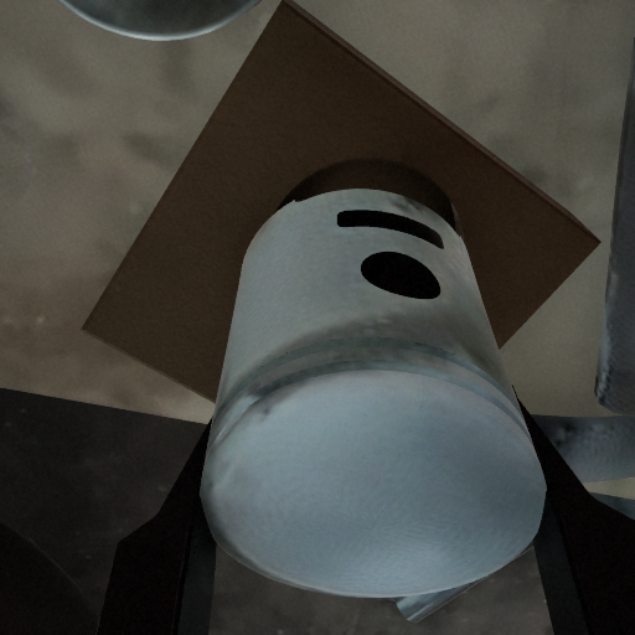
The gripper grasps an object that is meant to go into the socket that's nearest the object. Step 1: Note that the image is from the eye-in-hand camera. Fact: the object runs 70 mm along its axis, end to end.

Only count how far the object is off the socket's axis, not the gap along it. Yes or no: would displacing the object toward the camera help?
No

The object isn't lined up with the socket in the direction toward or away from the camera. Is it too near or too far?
Too near

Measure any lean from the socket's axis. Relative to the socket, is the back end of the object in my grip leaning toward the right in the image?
No

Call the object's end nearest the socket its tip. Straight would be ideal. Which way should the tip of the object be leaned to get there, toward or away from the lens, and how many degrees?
Away from the lens, 10°

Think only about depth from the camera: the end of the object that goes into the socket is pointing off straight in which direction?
Toward the camera

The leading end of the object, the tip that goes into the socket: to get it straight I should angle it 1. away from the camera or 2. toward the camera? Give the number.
1

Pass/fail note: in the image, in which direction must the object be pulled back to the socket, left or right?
Right

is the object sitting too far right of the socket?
no

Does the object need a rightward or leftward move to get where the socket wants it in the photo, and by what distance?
Rightward, 3 mm
